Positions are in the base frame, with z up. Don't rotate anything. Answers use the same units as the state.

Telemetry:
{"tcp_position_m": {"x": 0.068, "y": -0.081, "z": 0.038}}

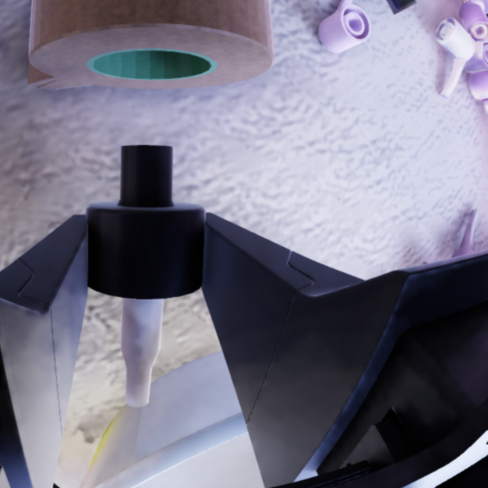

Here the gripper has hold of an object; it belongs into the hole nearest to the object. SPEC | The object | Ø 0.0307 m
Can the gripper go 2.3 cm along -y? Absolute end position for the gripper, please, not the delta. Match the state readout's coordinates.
{"x": 0.068, "y": -0.104, "z": 0.038}
